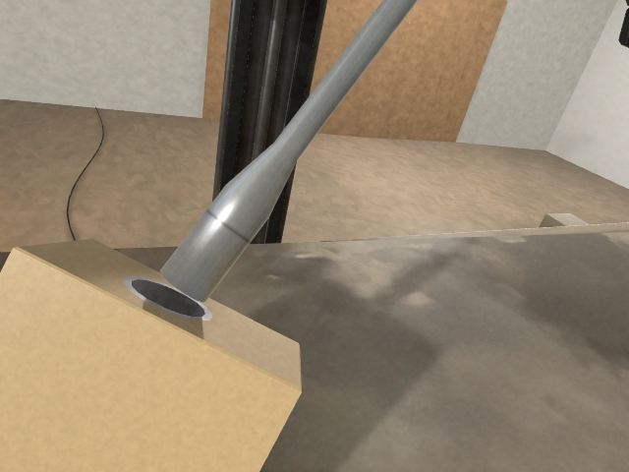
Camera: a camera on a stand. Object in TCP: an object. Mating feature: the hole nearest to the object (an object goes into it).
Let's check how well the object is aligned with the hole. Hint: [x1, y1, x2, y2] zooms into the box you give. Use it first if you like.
[100, 110, 350, 360]
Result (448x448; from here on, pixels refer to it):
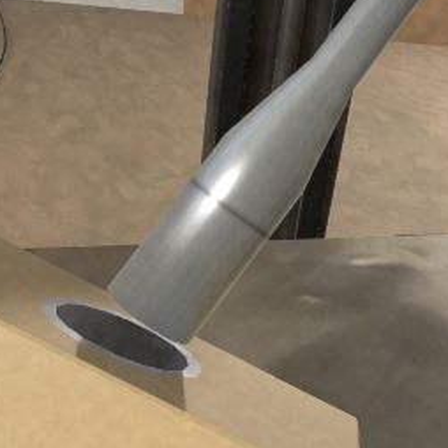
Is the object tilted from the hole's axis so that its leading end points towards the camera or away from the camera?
Towards
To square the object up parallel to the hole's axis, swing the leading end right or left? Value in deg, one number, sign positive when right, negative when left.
8
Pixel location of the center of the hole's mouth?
[124, 336]
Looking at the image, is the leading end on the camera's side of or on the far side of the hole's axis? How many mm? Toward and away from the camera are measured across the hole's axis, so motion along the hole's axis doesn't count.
3.0 mm to the far side
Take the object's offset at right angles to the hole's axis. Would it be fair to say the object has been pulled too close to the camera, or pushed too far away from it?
pushed
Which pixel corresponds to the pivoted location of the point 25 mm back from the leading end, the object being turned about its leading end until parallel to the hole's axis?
[222, 174]
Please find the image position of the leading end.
[148, 317]
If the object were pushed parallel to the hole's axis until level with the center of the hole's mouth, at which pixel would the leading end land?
[137, 336]
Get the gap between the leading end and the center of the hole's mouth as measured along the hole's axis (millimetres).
3.4
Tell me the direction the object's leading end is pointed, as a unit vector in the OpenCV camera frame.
[-0.57, 0.82, -0.07]
